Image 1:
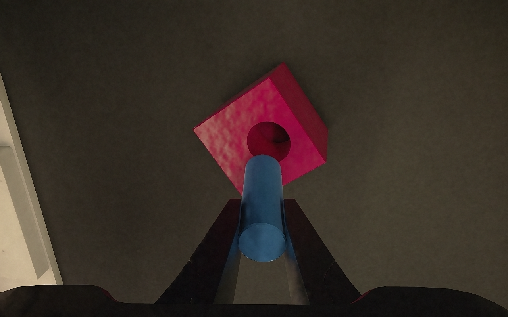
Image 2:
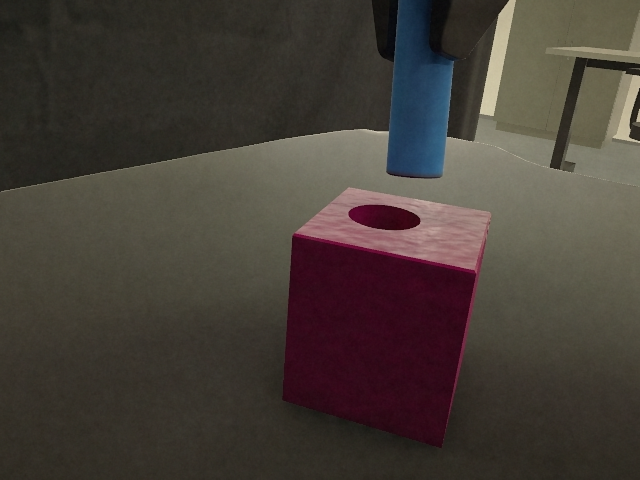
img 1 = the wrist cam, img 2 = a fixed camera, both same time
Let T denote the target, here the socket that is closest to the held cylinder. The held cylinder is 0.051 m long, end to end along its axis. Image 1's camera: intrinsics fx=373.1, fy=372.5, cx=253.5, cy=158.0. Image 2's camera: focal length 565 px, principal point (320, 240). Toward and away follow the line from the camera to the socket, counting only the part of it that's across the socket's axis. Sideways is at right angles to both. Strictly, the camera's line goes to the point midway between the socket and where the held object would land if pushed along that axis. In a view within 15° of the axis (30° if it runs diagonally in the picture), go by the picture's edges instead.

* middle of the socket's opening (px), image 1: (268, 142)
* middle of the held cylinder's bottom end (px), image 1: (263, 170)
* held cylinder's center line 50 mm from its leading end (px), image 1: (261, 242)
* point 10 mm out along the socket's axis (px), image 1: (264, 150)
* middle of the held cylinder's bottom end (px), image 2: (414, 175)
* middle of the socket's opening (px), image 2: (384, 216)
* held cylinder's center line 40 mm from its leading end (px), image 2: (426, 26)
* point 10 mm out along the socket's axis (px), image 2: (388, 182)
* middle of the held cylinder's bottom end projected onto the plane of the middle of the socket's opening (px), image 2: (409, 213)
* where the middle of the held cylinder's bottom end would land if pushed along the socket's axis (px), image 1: (267, 160)
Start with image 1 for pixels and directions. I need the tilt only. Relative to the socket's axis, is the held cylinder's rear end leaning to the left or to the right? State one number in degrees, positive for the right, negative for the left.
11
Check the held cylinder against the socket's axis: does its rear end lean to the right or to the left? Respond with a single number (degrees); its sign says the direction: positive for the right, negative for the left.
11
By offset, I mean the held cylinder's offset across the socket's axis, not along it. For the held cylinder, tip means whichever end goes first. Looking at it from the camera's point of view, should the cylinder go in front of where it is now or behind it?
front
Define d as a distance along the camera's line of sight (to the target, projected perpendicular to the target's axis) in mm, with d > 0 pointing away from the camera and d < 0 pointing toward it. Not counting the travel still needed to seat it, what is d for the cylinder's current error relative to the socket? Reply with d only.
8.6
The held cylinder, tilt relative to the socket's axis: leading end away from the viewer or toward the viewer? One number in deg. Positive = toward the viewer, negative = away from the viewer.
1
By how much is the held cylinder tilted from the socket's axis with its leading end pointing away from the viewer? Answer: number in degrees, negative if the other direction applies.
-1
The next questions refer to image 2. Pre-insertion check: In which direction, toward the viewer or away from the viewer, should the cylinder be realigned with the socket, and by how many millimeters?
Toward the viewer, 6.0 mm
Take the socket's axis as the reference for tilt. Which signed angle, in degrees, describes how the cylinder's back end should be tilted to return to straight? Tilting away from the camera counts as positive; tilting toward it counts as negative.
-10°
